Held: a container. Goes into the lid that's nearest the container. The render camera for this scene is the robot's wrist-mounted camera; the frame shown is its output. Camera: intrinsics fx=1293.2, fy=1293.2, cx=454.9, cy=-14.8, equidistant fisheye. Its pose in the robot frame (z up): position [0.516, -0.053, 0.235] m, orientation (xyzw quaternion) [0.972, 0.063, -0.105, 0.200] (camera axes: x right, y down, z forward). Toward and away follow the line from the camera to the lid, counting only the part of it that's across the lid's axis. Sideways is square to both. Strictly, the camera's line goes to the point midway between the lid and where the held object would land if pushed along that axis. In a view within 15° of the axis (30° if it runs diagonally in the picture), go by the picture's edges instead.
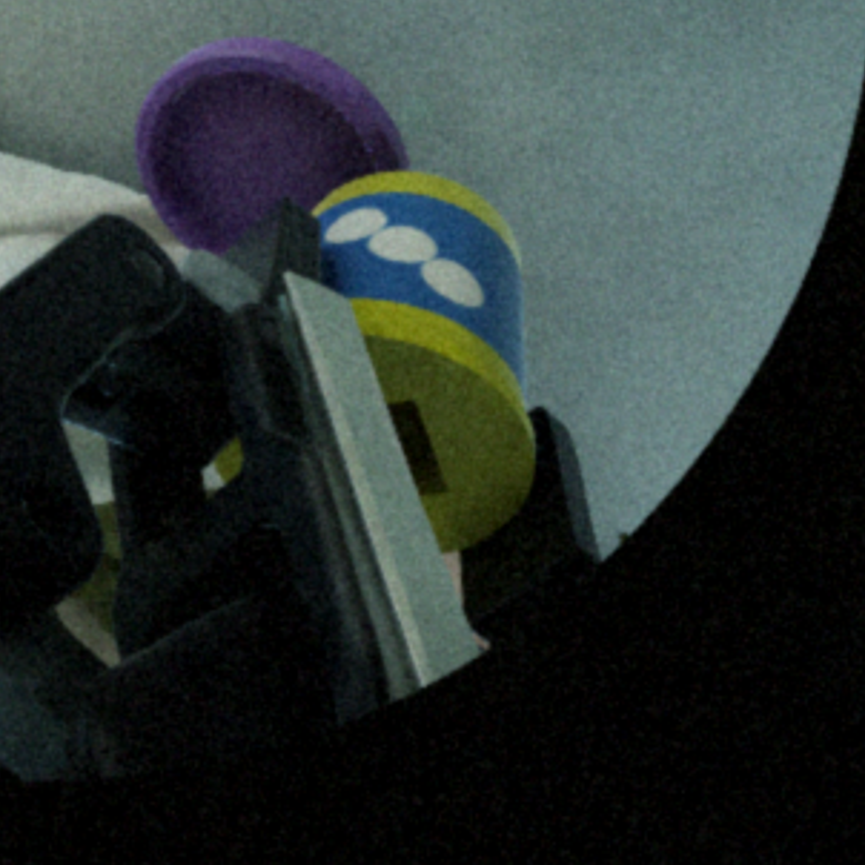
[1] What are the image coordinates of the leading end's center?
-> (411, 258)
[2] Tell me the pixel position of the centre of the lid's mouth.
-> (263, 180)
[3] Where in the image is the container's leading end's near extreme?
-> (461, 178)
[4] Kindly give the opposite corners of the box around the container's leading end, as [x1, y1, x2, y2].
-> [301, 167, 521, 340]
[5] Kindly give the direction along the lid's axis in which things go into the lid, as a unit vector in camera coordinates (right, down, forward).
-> [0.23, -0.38, 0.90]
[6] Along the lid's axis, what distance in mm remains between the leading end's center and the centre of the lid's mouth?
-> 4.9 mm
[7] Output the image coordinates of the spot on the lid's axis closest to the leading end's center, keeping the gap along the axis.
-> (253, 194)
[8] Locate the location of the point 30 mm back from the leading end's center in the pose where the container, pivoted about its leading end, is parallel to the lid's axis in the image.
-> (360, 365)
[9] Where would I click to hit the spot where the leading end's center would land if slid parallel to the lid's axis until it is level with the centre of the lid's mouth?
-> (418, 243)
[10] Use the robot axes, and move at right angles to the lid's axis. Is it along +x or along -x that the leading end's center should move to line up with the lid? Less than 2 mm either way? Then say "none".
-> -x
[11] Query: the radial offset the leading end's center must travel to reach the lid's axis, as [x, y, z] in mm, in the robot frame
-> [-29.0, 6.3, 0.0]
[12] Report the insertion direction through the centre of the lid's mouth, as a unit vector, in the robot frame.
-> [0.00, 0.00, -1.00]
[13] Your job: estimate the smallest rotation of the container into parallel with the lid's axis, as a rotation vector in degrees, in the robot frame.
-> [-1, -8, 0]
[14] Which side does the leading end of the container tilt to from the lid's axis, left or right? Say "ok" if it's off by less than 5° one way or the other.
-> left
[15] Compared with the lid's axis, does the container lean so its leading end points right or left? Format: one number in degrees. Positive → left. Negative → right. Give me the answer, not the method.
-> 8.2
